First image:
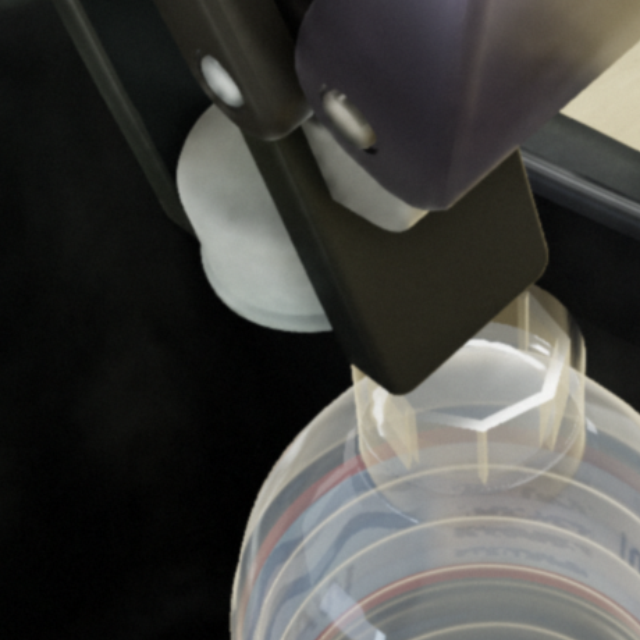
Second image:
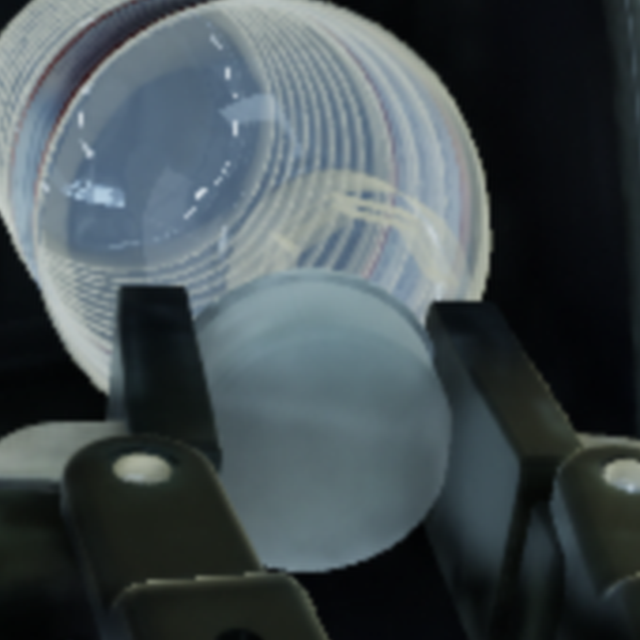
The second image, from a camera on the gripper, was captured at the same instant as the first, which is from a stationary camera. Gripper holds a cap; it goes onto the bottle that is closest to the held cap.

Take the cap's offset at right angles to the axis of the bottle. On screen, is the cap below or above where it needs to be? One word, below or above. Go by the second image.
below
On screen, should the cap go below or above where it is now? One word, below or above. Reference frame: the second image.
above
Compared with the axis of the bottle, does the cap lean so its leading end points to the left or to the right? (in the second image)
Right
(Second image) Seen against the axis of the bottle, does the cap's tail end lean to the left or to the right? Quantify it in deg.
Left, 6°
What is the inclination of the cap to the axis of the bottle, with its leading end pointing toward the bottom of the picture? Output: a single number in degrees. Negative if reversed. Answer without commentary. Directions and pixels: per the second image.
-10
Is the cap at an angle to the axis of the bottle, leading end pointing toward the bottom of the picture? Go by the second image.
No
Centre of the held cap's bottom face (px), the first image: [341, 222]
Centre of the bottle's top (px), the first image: [468, 351]
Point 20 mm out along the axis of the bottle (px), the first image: [462, 216]
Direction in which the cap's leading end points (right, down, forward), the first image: [0.22, 0.64, 0.73]
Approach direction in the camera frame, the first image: [0.03, 0.69, 0.72]
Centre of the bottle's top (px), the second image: [366, 302]
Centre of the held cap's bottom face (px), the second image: [301, 400]
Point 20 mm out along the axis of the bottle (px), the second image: [424, 346]
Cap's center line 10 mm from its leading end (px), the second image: [315, 446]
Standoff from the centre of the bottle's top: 16 mm
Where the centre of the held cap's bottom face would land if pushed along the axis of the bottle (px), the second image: [264, 361]
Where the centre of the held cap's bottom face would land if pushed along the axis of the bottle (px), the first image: [353, 327]
